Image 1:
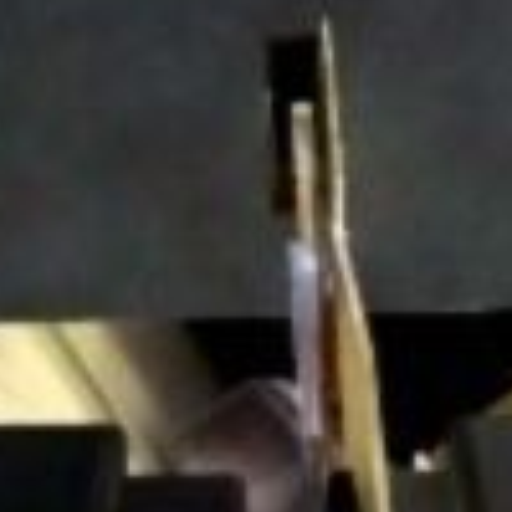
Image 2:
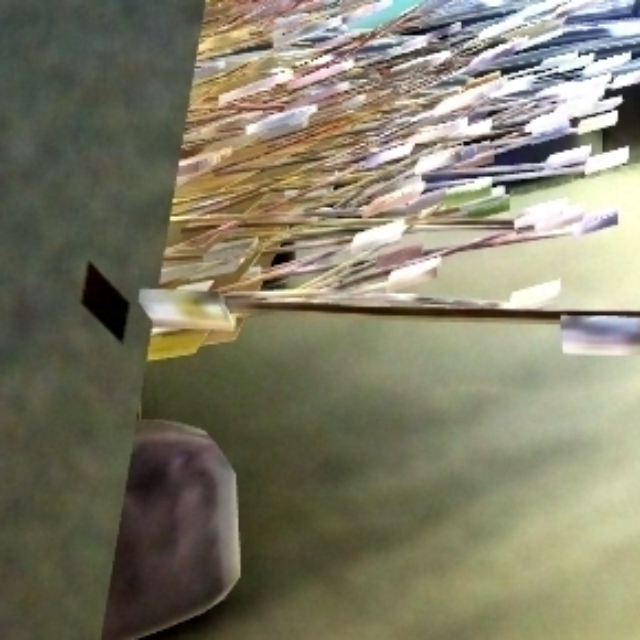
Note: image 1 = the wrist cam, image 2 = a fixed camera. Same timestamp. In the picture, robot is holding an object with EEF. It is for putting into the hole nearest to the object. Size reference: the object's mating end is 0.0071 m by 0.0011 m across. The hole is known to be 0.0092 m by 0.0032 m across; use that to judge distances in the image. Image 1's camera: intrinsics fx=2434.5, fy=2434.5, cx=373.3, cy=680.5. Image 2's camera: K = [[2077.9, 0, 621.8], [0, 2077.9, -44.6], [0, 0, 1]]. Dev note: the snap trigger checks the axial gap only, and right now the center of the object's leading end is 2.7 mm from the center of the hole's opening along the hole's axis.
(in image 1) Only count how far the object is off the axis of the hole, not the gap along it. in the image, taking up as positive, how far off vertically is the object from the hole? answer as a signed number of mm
-2.0 mm

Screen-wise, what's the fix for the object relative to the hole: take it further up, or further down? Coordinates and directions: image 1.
Take it further up on the screen.

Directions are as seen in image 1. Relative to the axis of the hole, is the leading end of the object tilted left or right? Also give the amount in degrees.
0°

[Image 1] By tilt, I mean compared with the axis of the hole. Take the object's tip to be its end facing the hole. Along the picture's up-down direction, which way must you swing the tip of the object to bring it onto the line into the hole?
Downward

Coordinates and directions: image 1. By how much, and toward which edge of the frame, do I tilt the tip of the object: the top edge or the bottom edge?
5° toward the bottom edge

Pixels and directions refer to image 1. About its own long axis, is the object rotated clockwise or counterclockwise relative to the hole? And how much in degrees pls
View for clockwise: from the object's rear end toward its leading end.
Counterclockwise, 2°
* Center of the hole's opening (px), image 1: (298, 126)
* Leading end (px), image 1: (304, 165)
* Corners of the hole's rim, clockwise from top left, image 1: (267, 44), (323, 42), (328, 207), (273, 209)
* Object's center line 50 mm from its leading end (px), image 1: (323, 401)
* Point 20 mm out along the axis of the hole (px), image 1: (300, 157)
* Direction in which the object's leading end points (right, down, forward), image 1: [-0.04, -0.37, 0.93]
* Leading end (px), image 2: (147, 308)
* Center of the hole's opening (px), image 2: (106, 302)
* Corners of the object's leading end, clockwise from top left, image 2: (138, 288), (159, 315), (157, 328), (136, 301)
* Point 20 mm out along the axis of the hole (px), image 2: (359, 306)
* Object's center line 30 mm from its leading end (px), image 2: (532, 323)
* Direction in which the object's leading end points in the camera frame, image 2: [-1.00, -0.03, 0.05]
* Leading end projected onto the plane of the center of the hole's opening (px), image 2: (115, 308)
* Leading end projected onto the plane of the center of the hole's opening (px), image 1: (304, 161)
